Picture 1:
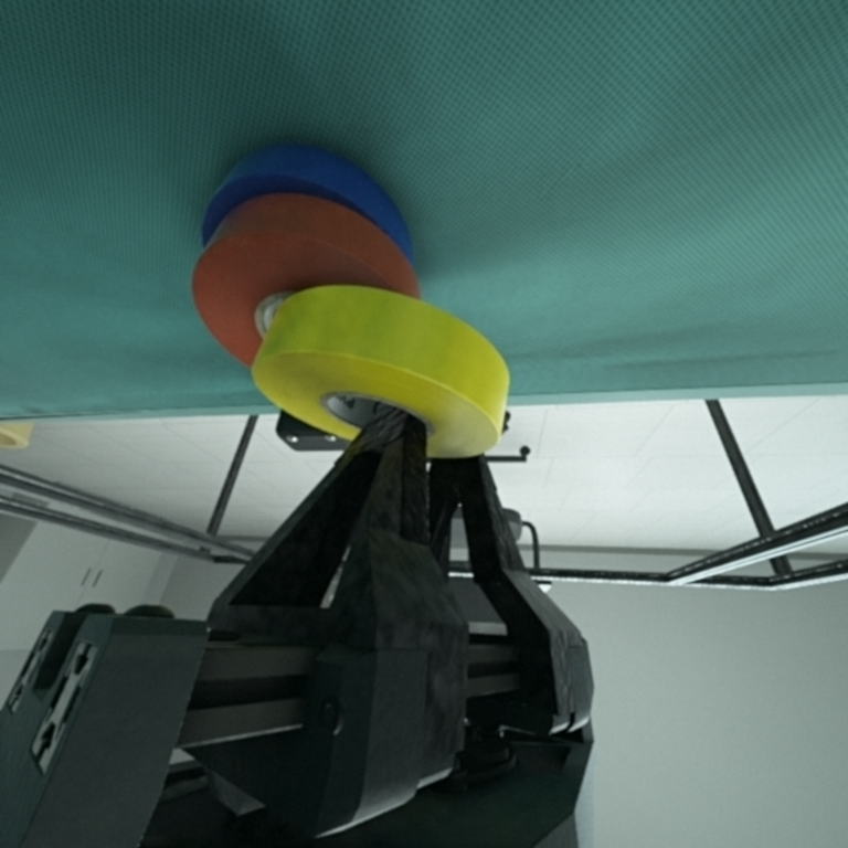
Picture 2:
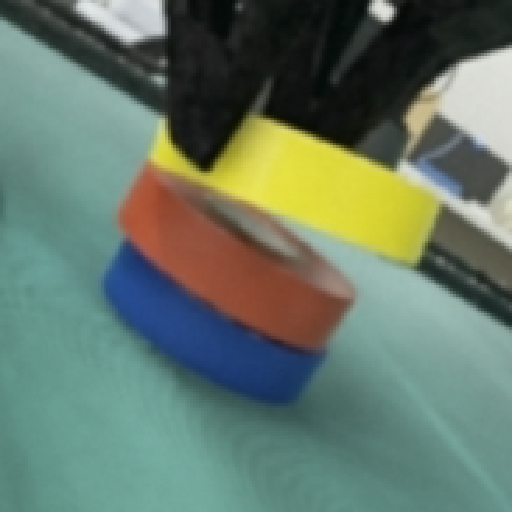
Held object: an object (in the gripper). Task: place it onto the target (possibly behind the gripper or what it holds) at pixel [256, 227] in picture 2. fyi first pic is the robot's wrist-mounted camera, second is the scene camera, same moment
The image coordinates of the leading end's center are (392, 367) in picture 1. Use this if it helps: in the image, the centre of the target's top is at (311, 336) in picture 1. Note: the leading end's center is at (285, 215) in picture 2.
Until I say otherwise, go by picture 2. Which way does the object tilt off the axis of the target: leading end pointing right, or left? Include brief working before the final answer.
Leading end at (285, 215)
10 mm back along its center line: (298, 179)
If it were straight, that would be at (305, 183)
The difference has a component of 8.0 px left
At about 3.77 px/mm, that's 8.0 / 3.77 = 2.1 mm
Its back end leans asin(2.1 / 10) = 12° that way, so its leading end points right
=> right
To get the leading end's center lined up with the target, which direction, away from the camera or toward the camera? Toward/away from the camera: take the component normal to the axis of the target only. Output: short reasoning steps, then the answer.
Picture 2: leading end at (285, 215), target at (256, 227)
Picture 1: leading end at (392, 367), target at (311, 336)
Let g be the gap along the axis, d the offset away from picture 2's camera, and s the offset to the right in picture 2
s ≈ 5.2 mm
In picture 2 it looks 6.8 mm out along the axis: 0.99 g + 0.15 d = 6.8
In picture 1 it looks 27.0 mm across the axis (right is positive): -0.97 d - 0.25 s = 27.0
Solving: g = 11.3 mm, d = -29.2 mm
=> away
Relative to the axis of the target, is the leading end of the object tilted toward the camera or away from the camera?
toward
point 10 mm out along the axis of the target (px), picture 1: (304, 357)
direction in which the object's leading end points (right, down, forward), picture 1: [0.22, -0.92, 0.32]
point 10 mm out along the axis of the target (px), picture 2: (274, 198)
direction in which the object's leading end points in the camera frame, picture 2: [-0.36, 0.91, 0.23]
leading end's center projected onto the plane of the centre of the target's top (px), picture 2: (263, 251)
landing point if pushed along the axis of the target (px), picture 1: (395, 342)
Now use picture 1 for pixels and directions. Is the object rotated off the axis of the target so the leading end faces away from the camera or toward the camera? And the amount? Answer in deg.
13 deg toward
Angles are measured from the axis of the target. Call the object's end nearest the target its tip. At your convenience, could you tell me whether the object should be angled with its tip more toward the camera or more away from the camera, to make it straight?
Away
